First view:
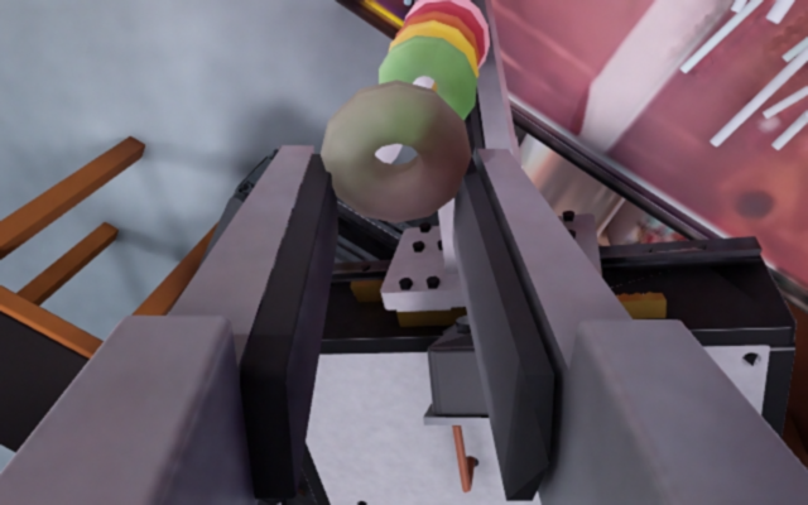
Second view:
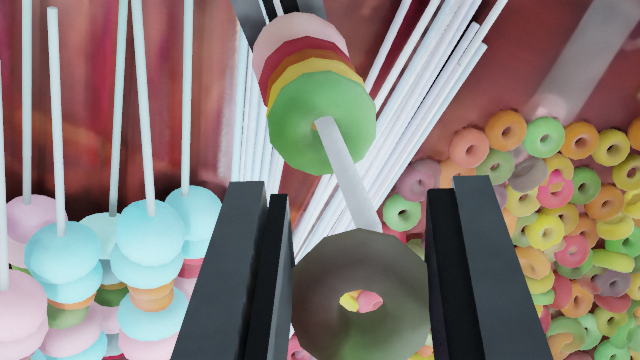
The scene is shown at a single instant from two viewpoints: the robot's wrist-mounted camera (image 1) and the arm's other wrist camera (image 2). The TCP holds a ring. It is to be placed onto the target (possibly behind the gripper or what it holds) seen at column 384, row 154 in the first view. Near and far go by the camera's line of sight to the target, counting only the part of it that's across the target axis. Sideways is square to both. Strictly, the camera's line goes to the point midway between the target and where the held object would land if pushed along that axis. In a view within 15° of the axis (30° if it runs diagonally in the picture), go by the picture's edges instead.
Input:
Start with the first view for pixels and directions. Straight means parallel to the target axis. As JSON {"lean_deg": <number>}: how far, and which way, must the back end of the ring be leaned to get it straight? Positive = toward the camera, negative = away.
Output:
{"lean_deg": 1.6}

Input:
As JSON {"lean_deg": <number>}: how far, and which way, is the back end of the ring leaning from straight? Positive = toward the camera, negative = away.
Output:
{"lean_deg": -1.6}

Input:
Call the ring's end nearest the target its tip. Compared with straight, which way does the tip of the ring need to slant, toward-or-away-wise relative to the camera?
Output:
Away from the camera

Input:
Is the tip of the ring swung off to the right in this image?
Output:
No.

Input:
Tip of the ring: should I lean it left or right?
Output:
Right.

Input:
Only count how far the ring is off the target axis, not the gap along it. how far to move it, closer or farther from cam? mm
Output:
farther, 5 mm

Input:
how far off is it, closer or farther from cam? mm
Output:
closer, 5 mm

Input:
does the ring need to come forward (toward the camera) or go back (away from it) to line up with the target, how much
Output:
back, 5 mm
